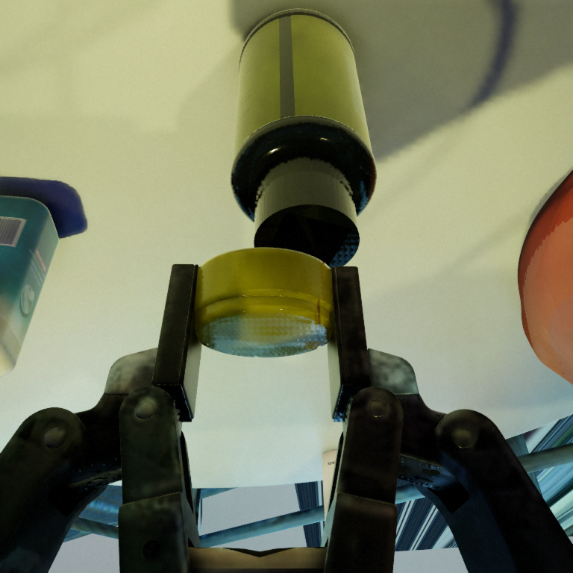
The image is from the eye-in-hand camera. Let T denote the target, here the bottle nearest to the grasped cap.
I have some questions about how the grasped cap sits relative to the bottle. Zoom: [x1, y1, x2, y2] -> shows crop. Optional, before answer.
[70, 70, 410, 410]
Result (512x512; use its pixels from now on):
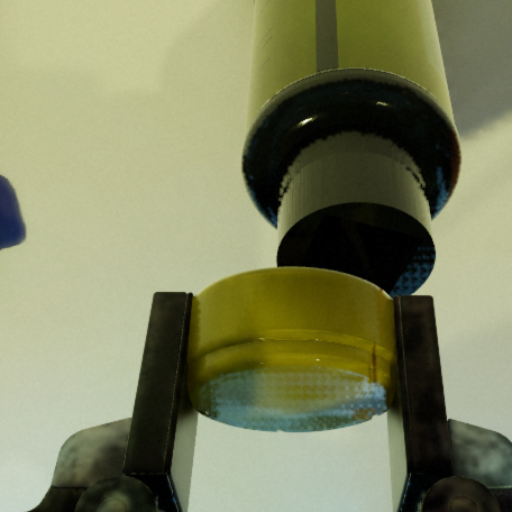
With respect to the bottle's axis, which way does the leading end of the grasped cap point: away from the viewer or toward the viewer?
Toward
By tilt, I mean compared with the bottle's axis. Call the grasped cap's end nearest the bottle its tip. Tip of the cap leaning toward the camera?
Yes
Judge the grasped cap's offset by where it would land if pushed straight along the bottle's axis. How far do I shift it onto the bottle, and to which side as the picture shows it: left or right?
13 mm to the right
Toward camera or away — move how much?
1 mm away from the camera.
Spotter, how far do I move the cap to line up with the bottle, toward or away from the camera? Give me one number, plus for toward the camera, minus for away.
-1 mm
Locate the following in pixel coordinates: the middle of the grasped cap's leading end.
(292,317)
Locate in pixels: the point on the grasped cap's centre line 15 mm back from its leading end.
(292,391)
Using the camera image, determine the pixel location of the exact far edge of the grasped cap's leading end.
(297,357)
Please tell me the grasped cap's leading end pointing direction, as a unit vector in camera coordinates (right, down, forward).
[-0.01, -0.91, 0.42]
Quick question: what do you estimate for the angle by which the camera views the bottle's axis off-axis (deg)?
47°
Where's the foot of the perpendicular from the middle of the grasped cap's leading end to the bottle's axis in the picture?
(358,319)
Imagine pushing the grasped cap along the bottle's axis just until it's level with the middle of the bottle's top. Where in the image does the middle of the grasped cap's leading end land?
(293,259)
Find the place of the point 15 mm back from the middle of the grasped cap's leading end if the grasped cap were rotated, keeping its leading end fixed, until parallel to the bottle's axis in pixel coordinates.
(291,382)
